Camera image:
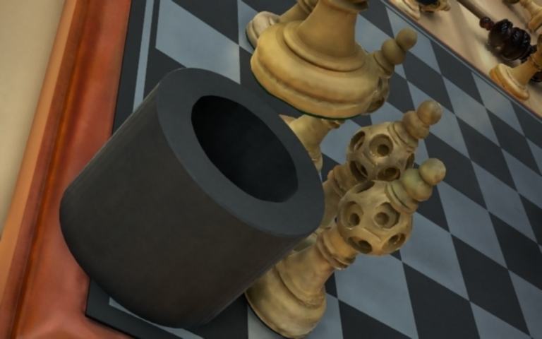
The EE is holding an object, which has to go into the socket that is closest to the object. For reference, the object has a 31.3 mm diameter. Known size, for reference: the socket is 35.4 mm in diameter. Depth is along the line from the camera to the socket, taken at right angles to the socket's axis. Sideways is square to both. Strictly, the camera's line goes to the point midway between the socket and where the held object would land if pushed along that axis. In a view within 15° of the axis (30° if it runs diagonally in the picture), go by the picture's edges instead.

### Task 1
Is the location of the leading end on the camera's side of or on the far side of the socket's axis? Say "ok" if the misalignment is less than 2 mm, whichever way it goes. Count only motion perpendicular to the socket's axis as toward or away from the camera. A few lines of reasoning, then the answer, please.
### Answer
Leading end at (309, 84), socket at (246, 147)
Gap along the axis ≈ 24.9 mm
Pushed straight in, it lands at (247, 146)
Its miss has a component of 1.3 px away from the camera
Scale that way ≈ 1.86 px/mm
Offset = 1.3 / 1.86 = 0.7 mm
=> ok

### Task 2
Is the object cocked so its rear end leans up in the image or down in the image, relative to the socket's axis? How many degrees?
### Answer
22° up

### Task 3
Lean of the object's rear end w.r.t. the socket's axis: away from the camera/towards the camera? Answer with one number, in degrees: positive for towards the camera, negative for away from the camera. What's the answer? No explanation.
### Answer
7

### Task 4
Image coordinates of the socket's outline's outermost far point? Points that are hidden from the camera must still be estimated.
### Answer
(268, 125)

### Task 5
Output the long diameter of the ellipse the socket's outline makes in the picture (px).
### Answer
136

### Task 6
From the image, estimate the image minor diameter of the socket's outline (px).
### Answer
66

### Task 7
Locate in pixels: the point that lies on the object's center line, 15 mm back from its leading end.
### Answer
(329, 31)

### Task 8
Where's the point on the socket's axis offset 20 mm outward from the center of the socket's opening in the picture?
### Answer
(296, 98)

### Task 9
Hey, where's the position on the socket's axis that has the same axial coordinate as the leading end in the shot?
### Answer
(309, 85)
